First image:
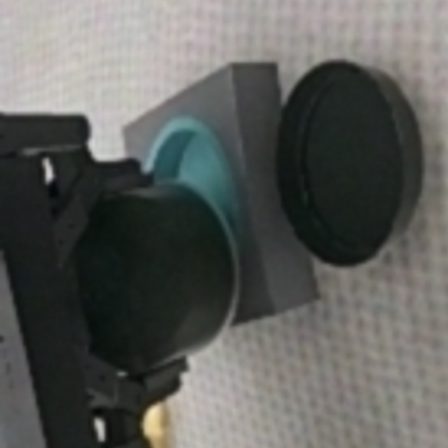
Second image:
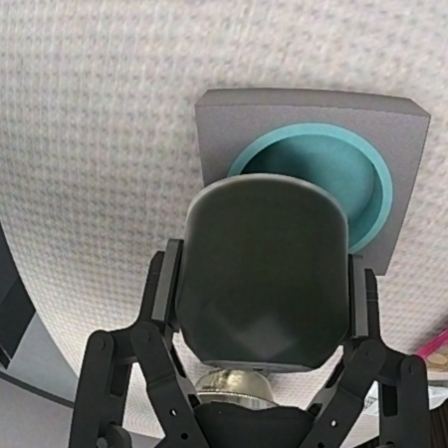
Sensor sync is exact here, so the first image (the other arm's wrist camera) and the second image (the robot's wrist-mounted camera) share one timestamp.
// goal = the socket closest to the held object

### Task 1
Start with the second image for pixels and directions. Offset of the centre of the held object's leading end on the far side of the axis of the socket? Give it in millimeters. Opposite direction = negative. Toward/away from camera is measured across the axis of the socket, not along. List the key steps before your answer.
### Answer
The second image: leading end at [266, 226], socket at [308, 205]
The first image: leading end at [176, 268], socket at [187, 216]
Let g be the gap along the axis, d the offset away from the second image's camera, and s the offset to the right in the second image
s ≈ -21.1 mm
In the second image it looks 7.2 mm out along the axis: 0.57 g + 0.81 d + 0.09 s = 7.2
In the first image it looks 9.8 mm out along the axis: 0.83 g - 0.55 d + 0.09 s = 9.8
Solving: g = 14.7 mm, d = 0.9 mm
So: 0.9

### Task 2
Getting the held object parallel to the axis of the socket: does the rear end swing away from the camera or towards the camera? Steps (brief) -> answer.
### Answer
If it were straight, the held object would be seen about 38° from end-on
It's seen about 59° from end-on
Its rear end leans 59 - 38 = 21° away from the camera, so its leading end points towards the camera
So: towards

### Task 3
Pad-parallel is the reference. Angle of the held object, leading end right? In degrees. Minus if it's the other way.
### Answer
-1

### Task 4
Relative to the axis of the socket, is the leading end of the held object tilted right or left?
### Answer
right
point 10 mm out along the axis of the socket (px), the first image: [172, 220]
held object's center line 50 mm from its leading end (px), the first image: [113, 287]
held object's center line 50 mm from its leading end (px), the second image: [260, 330]
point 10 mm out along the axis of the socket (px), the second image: [310, 217]
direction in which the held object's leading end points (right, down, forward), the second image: [0.04, -0.86, 0.50]
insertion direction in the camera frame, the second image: [0.02, -0.64, 0.77]
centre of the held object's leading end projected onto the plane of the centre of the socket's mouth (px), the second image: [267, 208]
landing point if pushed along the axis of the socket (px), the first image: [199, 261]

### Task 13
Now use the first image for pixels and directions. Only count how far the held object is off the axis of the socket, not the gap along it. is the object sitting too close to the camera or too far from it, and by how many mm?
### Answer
too close to the camera, 3.8 mm

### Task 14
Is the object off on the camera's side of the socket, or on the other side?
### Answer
the camera's side
